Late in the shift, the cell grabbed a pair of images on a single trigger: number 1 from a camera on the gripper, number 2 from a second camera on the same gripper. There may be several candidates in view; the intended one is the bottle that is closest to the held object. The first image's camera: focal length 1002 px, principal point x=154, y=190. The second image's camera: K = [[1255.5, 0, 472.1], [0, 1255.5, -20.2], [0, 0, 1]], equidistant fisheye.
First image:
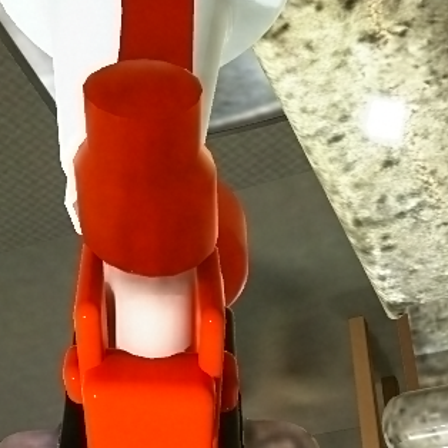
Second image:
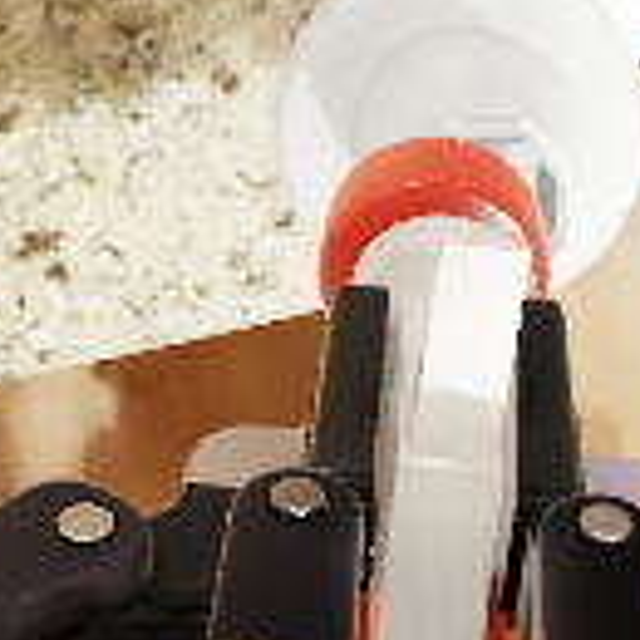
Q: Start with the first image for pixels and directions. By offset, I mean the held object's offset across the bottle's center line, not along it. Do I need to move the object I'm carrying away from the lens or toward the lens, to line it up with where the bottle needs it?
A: I need to move it away from the lens.
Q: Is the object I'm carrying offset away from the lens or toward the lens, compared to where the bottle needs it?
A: It's offset toward the lens.
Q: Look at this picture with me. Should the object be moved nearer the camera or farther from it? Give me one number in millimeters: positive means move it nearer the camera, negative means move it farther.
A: -3 mm
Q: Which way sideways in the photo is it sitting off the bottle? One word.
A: right
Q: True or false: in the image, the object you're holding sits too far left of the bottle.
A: False
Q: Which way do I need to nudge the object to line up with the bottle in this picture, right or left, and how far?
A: Left, 9 mm
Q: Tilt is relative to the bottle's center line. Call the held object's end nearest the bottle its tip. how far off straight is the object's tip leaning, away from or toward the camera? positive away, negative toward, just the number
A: +13°
